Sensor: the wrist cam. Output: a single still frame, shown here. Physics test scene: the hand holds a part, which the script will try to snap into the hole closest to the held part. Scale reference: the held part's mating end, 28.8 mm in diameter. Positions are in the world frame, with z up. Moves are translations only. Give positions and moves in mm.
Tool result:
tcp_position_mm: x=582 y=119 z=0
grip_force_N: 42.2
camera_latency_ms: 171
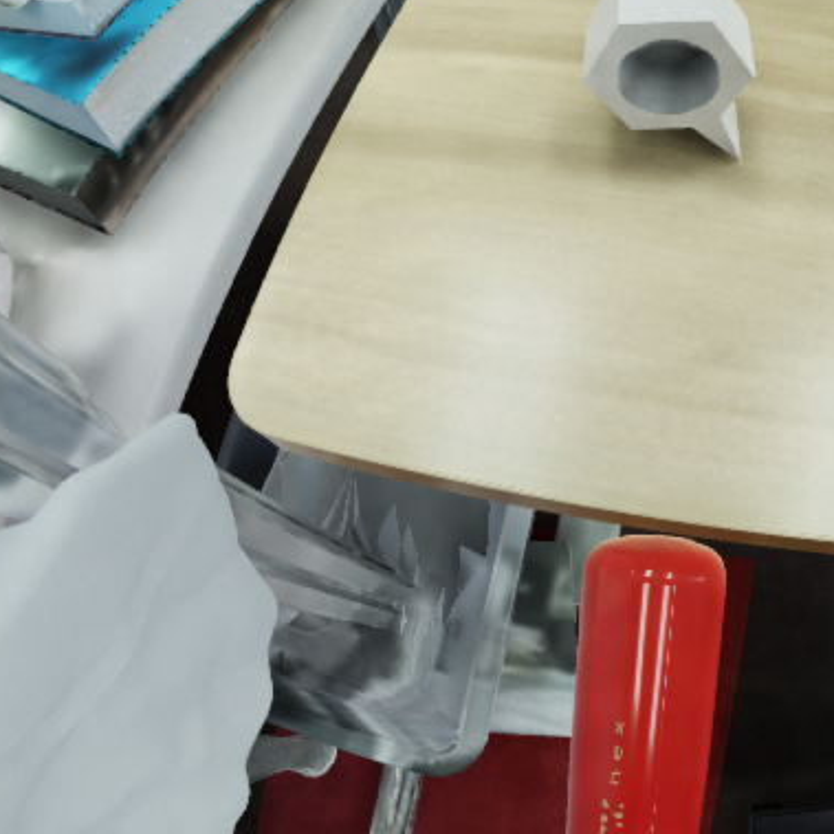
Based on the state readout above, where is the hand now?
x=582 y=119 z=0
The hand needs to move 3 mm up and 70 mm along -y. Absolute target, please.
x=582 y=49 z=3
